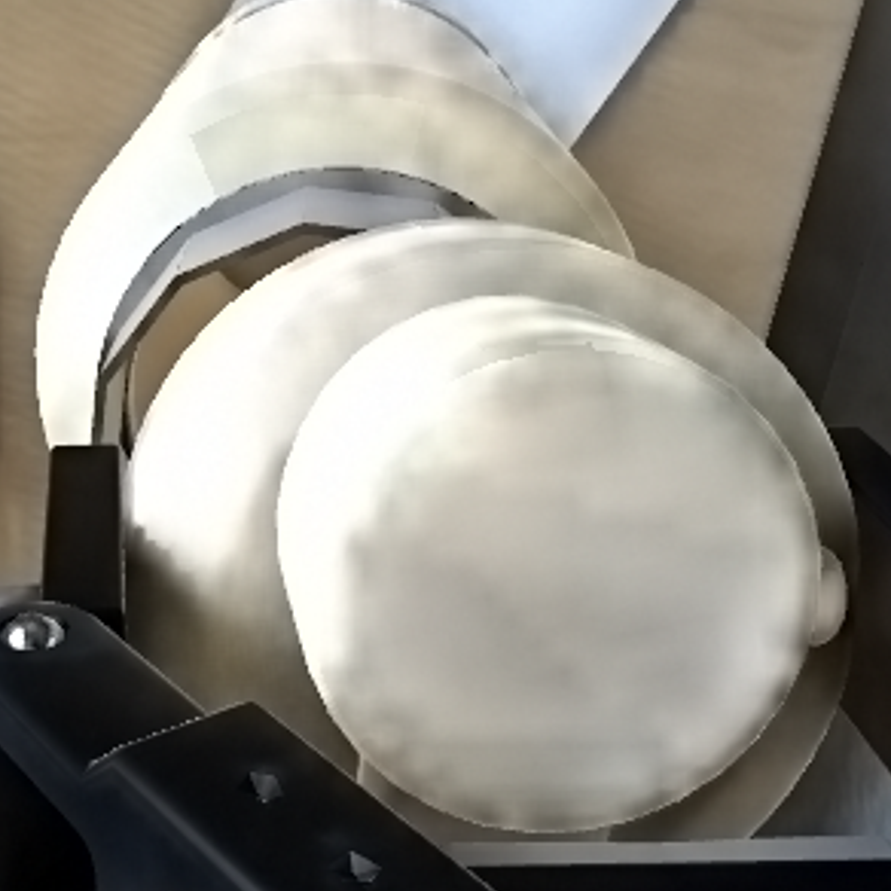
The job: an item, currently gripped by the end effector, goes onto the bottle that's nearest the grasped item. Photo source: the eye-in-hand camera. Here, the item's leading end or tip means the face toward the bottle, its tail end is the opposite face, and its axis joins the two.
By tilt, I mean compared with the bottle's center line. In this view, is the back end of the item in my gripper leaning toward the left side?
No
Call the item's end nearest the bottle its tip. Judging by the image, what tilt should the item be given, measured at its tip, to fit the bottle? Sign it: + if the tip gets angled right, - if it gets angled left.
7°
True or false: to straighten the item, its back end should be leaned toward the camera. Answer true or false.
false
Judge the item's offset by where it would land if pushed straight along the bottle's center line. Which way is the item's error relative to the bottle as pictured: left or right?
Right
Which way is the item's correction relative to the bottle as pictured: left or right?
Left
